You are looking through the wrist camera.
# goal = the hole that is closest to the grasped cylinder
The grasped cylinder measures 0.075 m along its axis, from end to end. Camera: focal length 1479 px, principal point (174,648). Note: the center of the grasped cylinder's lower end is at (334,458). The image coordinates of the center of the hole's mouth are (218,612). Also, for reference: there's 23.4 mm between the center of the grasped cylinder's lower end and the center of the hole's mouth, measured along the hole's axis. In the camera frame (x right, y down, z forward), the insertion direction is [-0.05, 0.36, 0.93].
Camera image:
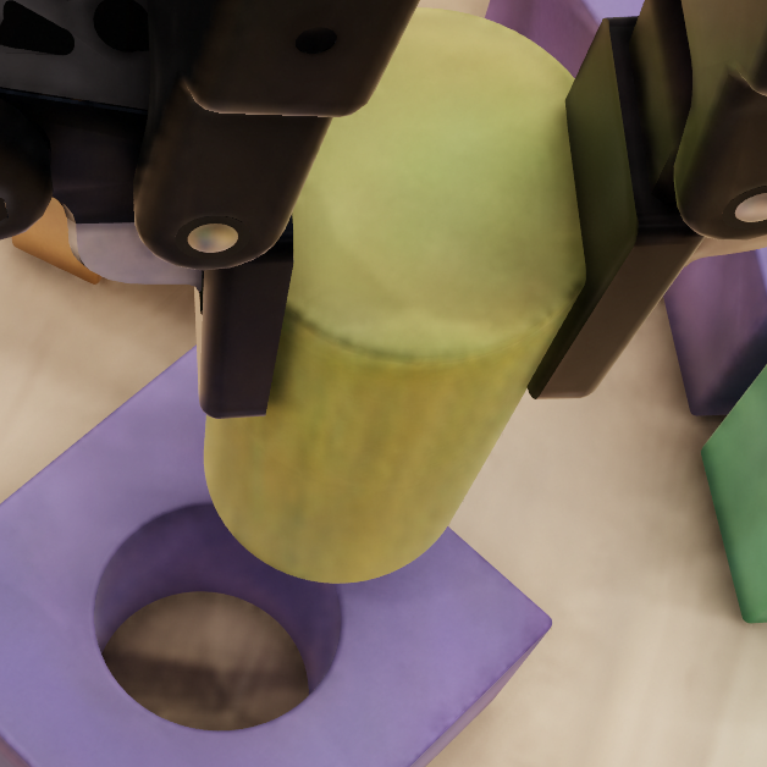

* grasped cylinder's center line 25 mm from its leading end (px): (356,389)
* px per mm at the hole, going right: 6.4
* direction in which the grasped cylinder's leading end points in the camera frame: [-0.01, 0.23, 0.97]
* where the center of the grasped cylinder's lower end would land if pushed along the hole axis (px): (313,529)
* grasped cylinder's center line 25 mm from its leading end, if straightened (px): (362,366)
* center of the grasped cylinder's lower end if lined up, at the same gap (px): (230,548)

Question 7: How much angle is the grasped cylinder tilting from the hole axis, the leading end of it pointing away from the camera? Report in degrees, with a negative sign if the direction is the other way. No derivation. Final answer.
8.2

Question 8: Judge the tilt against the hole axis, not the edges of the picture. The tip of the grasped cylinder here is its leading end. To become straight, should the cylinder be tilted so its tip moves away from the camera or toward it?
It should be tilted so its tip moves toward the camera.

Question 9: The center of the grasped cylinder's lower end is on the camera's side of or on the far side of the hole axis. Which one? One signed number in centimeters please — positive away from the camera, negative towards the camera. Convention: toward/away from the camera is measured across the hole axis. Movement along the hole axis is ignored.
1.81

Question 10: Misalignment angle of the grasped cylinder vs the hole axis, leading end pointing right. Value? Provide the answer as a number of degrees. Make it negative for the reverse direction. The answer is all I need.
0.3
